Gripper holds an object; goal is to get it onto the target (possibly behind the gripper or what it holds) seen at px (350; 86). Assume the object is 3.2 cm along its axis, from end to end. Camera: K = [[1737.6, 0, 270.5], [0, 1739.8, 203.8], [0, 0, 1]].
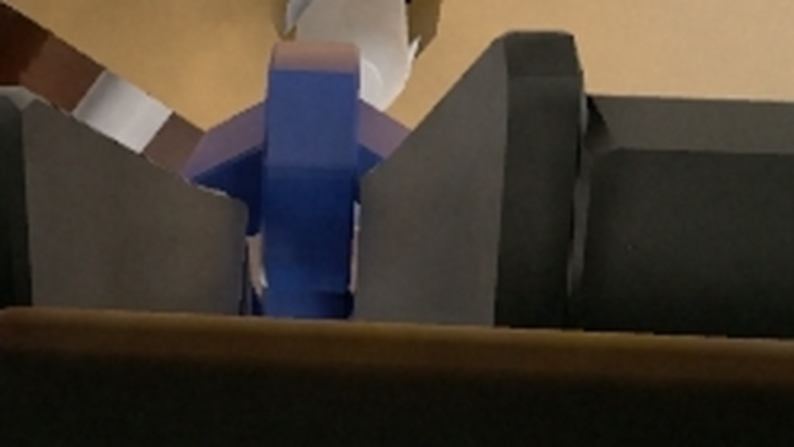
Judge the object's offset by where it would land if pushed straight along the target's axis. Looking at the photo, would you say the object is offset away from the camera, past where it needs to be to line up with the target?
Yes
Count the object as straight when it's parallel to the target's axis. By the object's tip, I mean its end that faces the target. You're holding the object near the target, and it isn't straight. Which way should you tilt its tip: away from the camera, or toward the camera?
toward
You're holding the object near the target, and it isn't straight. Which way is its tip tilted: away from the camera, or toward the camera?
away
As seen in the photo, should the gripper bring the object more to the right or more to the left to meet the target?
It should bring it more to the right.
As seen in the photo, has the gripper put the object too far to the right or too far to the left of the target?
It has put it too far to the left.
